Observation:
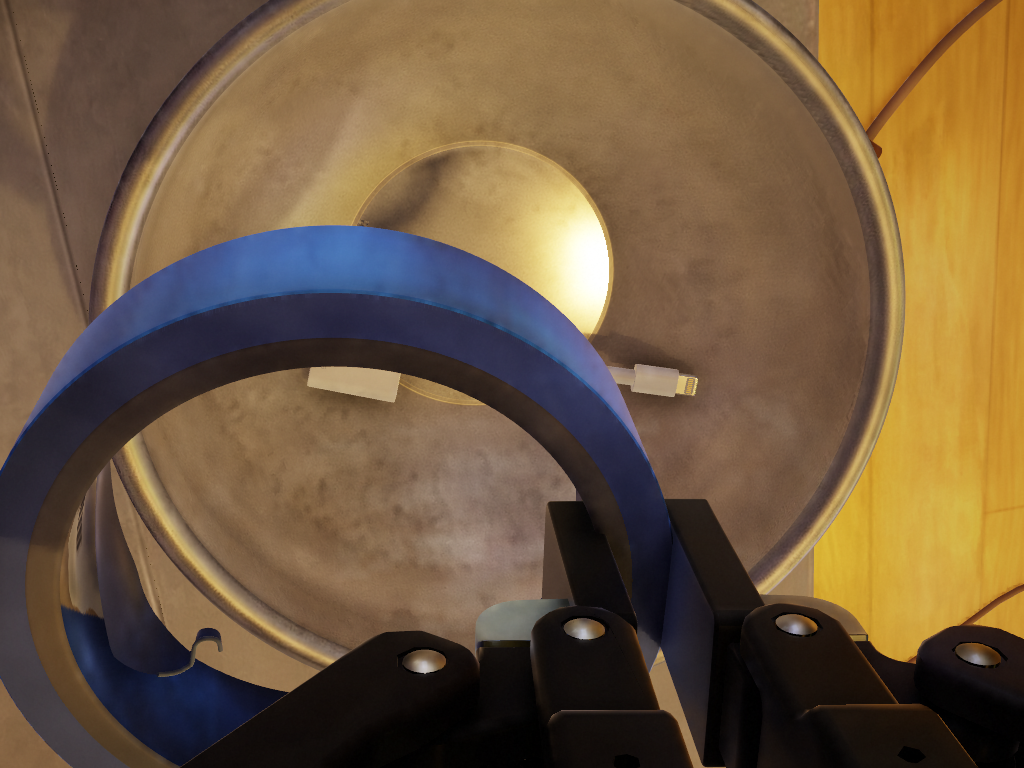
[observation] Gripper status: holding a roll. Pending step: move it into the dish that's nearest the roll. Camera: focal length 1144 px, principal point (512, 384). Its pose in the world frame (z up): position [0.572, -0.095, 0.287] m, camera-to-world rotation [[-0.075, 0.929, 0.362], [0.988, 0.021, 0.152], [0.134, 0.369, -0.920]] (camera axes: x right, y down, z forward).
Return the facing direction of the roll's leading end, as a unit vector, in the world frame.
[-0.10, 0.01, -1.00]
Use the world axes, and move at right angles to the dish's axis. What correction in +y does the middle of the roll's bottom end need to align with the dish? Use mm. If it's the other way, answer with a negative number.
+41.1
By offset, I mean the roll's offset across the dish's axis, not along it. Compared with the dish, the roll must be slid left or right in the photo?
Right
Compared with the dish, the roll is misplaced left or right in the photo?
Left
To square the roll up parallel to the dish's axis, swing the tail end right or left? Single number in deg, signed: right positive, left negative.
+2
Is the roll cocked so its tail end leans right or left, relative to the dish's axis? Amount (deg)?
left, 2°
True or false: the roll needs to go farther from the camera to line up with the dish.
True
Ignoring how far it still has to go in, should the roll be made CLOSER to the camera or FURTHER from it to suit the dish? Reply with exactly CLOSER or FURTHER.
FURTHER
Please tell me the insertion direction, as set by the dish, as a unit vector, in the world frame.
[0.00, 0.00, -1.00]
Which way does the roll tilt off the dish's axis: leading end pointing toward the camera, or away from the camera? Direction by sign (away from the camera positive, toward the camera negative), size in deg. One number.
-5
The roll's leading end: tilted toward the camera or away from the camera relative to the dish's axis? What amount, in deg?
toward, 5°
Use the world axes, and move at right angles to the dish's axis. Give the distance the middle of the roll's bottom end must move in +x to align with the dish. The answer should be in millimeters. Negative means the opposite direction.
+10.2
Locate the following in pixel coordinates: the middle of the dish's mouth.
(514, 367)
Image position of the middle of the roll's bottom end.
(342, 513)
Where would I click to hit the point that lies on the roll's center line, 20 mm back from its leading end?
(341, 591)
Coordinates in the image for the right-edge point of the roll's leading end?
(640, 456)
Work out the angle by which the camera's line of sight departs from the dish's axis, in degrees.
22°
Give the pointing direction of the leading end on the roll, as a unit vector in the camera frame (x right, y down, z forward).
[-0.12, -0.46, 0.88]
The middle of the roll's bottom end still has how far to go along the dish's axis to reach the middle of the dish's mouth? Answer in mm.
94.1 mm
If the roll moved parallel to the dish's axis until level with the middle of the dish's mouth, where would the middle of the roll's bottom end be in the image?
(343, 322)
